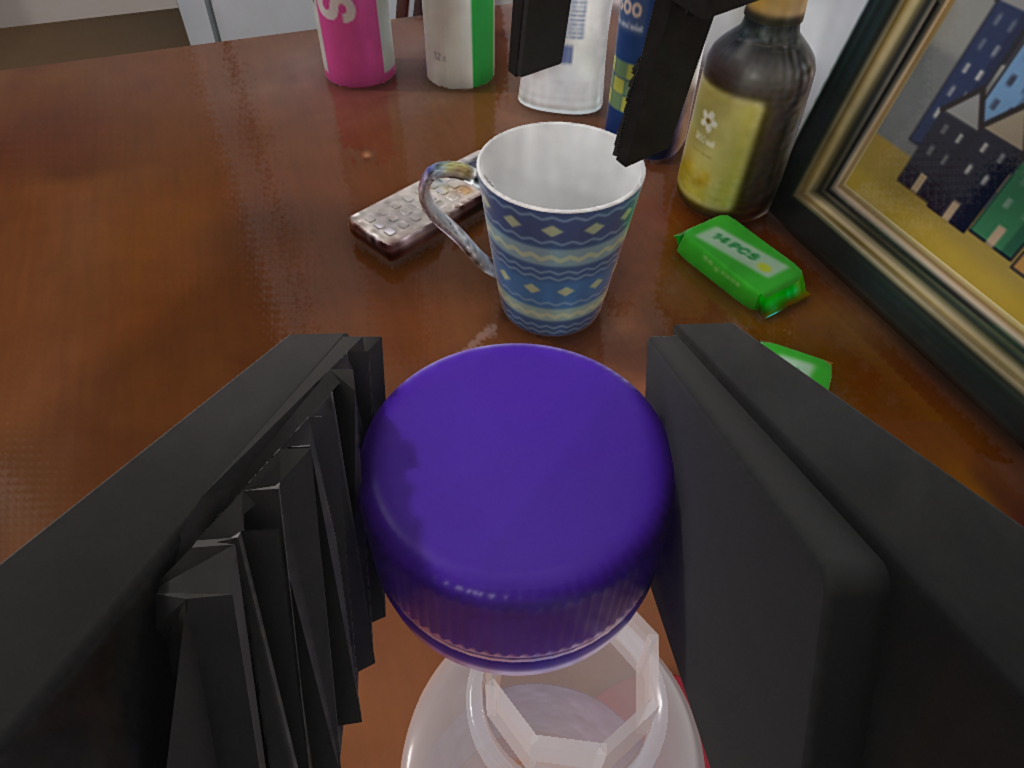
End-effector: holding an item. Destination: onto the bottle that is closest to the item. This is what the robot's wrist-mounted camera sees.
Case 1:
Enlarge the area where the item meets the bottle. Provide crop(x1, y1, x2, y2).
crop(350, 268, 850, 768)
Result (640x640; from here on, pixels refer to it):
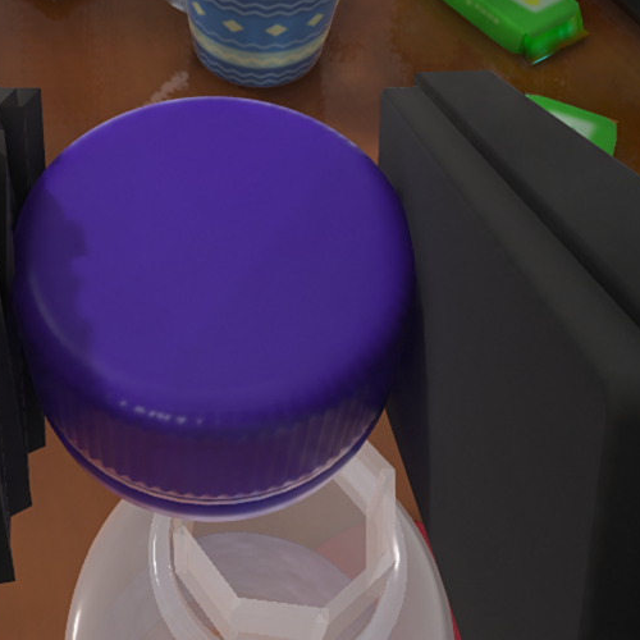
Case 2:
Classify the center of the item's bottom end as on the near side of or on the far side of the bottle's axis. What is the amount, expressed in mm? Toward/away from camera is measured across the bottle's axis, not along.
1.1 mm to the far side
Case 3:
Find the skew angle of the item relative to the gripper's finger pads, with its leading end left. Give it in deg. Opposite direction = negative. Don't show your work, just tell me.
0.7
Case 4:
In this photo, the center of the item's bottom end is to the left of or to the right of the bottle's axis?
Left
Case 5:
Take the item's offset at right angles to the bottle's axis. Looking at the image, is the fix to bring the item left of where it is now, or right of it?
The fix is to bring it right.
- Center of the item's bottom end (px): [212, 346]
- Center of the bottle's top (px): [287, 499]
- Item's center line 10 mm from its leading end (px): [212, 281]
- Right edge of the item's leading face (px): [388, 369]
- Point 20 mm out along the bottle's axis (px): [304, 415]
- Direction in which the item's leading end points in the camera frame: [0.00, 0.67, 0.75]
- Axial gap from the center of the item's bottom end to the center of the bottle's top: 28.1 mm
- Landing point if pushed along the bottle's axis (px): [207, 478]
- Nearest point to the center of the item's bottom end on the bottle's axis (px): [313, 372]
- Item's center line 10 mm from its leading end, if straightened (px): [214, 281]
